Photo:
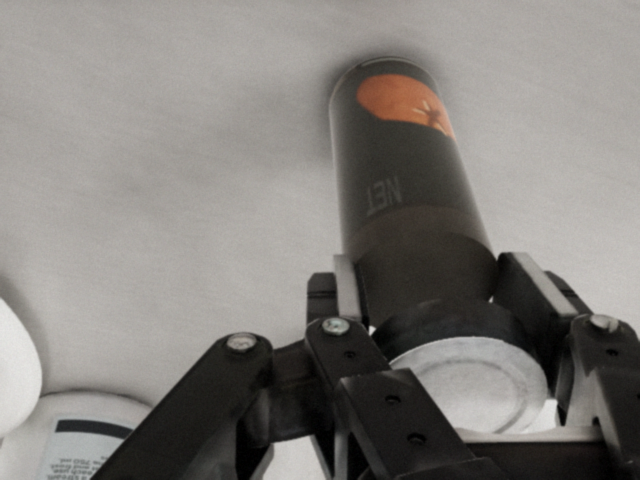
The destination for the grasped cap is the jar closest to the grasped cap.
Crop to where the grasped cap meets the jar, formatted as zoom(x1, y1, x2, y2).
zoom(280, 140, 590, 450)
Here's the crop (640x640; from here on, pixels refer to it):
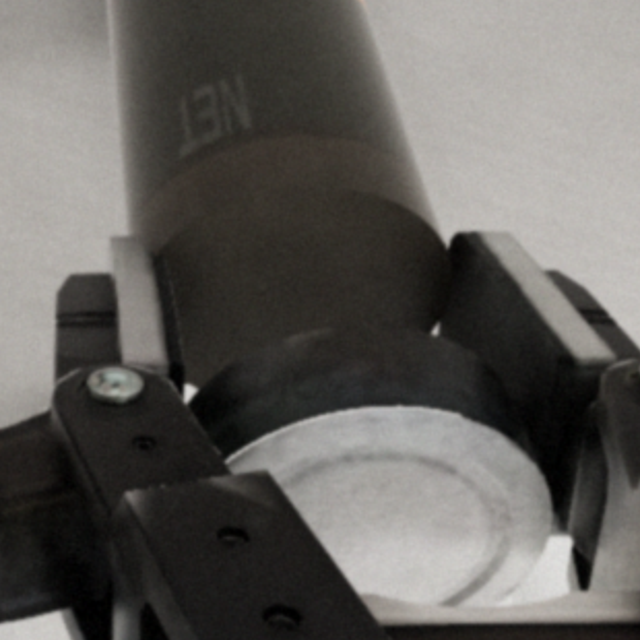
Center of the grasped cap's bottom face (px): [338, 455]
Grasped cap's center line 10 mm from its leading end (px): [356, 525]
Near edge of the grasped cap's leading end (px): [312, 330]
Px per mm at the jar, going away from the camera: 5.2
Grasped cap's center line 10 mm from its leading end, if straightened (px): [355, 532]
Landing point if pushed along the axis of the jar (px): [307, 310]

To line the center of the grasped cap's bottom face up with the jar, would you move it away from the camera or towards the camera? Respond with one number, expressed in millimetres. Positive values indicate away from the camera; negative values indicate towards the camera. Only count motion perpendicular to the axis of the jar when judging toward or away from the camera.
-1.9

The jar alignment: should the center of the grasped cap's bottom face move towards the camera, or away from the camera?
Towards

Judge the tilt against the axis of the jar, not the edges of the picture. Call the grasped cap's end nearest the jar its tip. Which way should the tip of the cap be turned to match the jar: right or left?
Right

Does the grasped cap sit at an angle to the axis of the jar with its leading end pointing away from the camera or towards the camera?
Away
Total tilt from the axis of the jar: 7°
